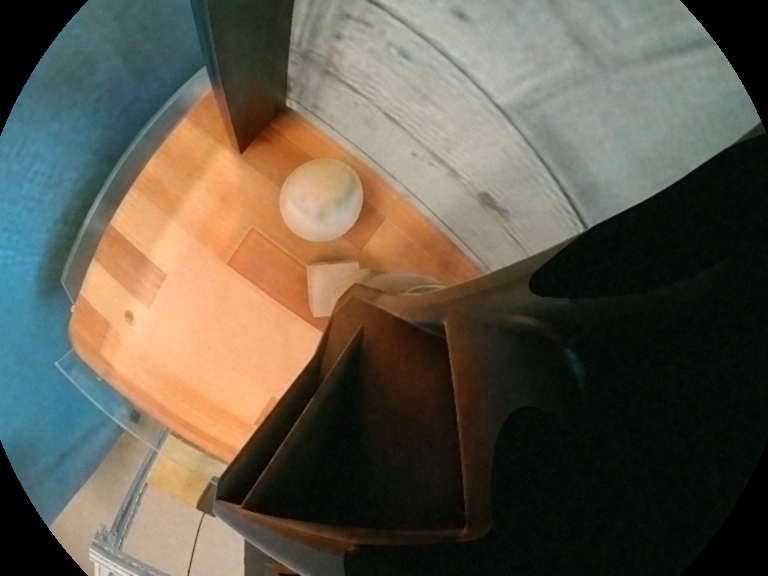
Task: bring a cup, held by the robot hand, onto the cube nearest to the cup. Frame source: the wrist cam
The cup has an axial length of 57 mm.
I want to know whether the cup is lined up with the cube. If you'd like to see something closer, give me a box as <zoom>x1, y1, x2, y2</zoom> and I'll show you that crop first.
<zoom>260, 220, 410, 370</zoom>
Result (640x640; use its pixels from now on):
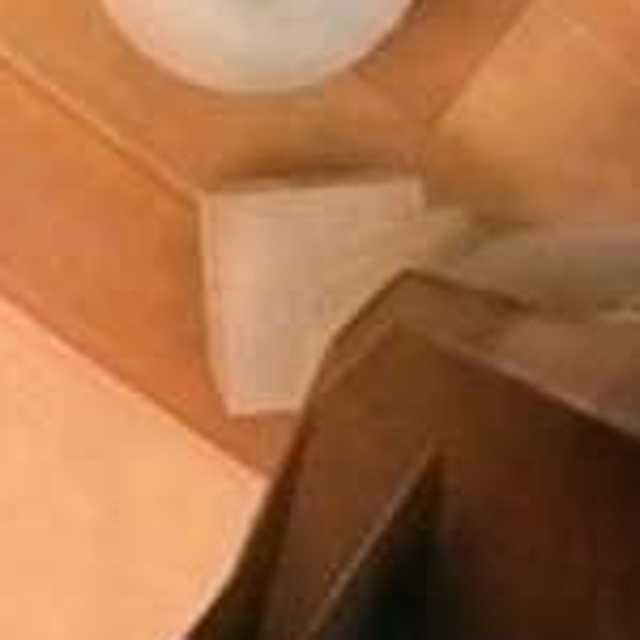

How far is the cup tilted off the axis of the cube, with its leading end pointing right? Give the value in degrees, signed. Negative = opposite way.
-3

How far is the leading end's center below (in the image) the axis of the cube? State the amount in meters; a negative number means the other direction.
0.0075

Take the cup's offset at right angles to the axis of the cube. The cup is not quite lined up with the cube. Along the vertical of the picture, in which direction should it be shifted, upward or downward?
Upward

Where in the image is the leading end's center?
[463, 376]

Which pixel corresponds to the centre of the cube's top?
[323, 297]

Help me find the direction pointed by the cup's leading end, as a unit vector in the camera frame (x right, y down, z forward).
[-0.37, -0.20, 0.91]

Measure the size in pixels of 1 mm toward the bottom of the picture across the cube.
7.6

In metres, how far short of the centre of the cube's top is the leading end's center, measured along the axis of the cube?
Can't tell exactly from nearly end-on: probably 0.0130 to 0.0300 m. A side view would settle it.

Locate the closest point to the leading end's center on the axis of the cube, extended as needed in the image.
[350, 320]

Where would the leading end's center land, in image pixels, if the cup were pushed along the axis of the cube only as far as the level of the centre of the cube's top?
[424, 348]
